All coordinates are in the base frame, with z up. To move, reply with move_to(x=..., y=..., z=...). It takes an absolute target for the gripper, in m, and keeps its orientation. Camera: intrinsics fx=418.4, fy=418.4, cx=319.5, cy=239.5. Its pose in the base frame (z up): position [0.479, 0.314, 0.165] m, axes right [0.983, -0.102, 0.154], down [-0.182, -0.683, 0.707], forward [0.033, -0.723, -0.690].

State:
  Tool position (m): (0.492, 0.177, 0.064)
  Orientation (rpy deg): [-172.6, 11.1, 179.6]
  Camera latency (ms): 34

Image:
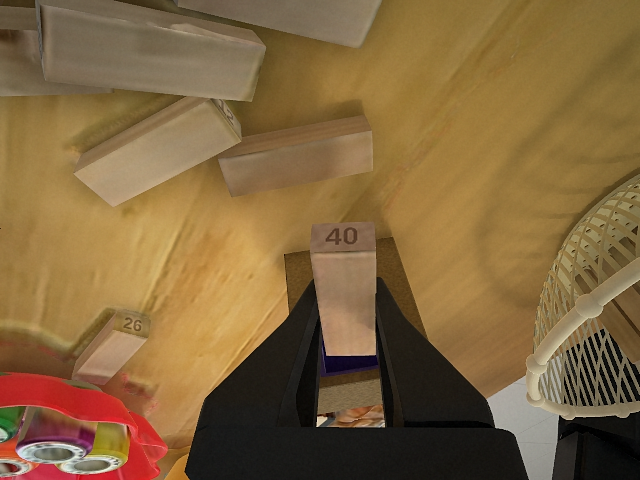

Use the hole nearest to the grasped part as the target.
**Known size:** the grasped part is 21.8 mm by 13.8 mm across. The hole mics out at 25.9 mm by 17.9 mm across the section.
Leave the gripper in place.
move_to(x=0.492, y=0.177, z=0.064)
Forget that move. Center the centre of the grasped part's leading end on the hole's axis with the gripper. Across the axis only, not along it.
move_to(x=0.492, y=0.177, z=0.062)
